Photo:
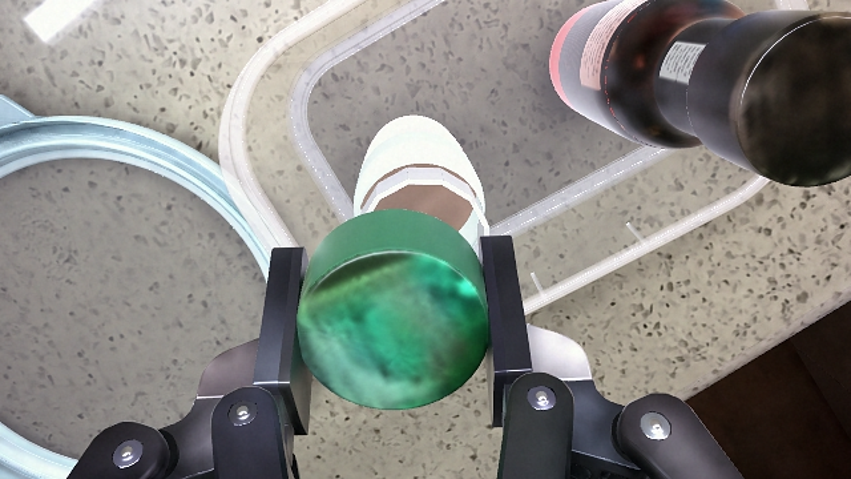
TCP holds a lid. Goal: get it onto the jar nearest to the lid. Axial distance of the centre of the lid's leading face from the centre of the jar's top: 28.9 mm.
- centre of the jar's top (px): [423, 243]
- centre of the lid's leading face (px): [394, 290]
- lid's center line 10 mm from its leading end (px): [394, 315]
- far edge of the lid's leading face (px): [398, 362]
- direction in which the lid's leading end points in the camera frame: [-0.02, -0.48, 0.88]
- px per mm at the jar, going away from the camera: 3.5
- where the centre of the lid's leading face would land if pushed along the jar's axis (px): [395, 249]

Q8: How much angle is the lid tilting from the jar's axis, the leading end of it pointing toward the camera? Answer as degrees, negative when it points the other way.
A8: +11

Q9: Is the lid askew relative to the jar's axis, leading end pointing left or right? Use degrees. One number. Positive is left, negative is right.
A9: -1

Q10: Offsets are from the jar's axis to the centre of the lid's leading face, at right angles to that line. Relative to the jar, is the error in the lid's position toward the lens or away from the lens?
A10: Away from the lens

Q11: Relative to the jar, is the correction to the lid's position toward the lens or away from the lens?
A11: Toward the lens
